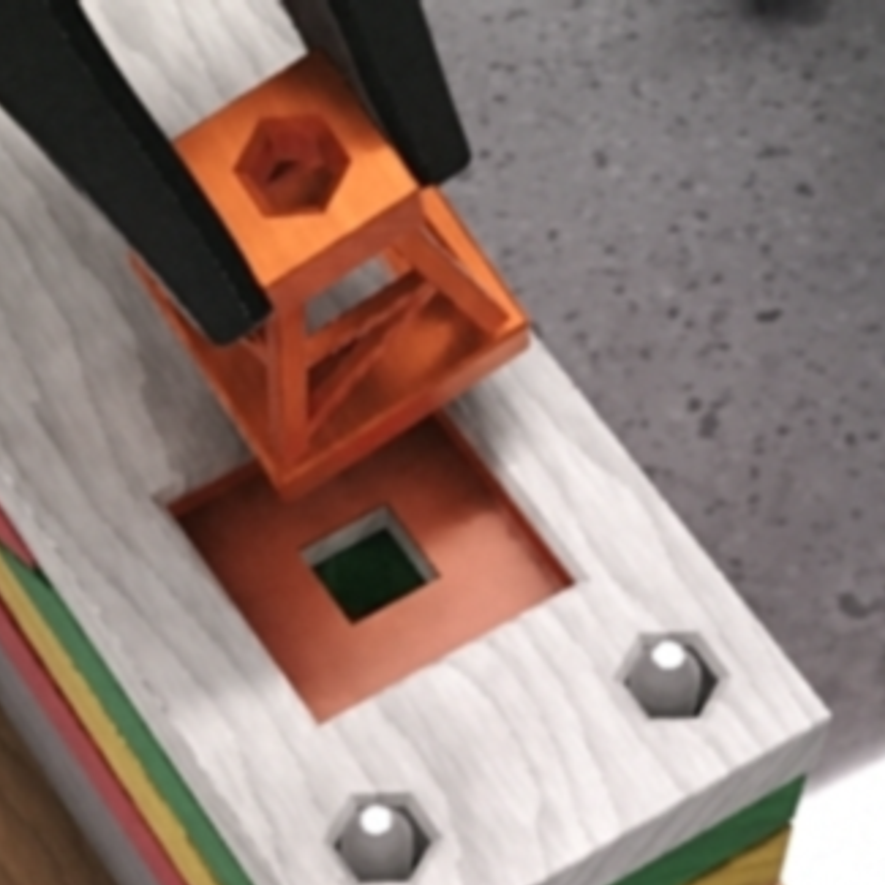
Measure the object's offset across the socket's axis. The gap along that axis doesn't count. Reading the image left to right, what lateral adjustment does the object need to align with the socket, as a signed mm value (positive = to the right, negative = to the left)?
+3.1 mm
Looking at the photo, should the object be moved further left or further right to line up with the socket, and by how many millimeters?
Further right, 3.1 mm
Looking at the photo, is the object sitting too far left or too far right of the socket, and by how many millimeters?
Too far left, 3.1 mm
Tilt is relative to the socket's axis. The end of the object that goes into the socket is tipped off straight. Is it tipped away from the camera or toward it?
away
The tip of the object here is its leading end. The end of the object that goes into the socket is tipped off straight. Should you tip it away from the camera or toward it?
toward
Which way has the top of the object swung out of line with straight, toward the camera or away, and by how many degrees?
Toward the camera, 17°
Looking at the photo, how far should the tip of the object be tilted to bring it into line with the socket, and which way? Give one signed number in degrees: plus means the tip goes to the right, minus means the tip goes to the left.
-5°
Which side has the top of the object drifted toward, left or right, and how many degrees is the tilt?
Left, 5°
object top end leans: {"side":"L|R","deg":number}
{"side":"L","deg":5}
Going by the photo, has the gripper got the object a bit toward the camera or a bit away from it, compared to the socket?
A bit away from the camera, 22.8 mm.
